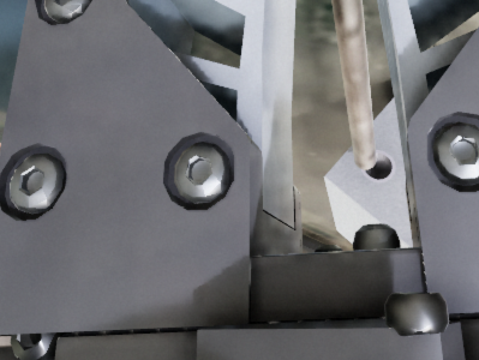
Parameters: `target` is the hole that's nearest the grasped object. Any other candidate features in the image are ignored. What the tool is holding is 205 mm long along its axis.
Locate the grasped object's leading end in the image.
x=365, y=160
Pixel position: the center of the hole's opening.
x=378, y=166
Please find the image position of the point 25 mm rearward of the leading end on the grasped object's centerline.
x=359, y=120
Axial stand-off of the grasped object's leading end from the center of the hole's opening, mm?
8.5 mm
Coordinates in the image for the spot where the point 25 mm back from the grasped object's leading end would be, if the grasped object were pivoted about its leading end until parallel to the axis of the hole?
x=360, y=121
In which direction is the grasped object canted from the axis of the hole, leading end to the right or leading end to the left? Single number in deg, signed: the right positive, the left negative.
0.3
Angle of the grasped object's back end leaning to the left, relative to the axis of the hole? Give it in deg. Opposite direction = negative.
0.3
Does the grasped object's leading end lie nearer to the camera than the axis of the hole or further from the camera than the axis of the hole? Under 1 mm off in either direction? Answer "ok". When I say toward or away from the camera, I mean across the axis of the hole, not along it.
Nearer
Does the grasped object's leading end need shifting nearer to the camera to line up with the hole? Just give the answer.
No
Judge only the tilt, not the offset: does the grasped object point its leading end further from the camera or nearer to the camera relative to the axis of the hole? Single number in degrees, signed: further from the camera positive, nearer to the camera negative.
-0.5
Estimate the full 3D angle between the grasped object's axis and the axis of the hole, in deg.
0.6
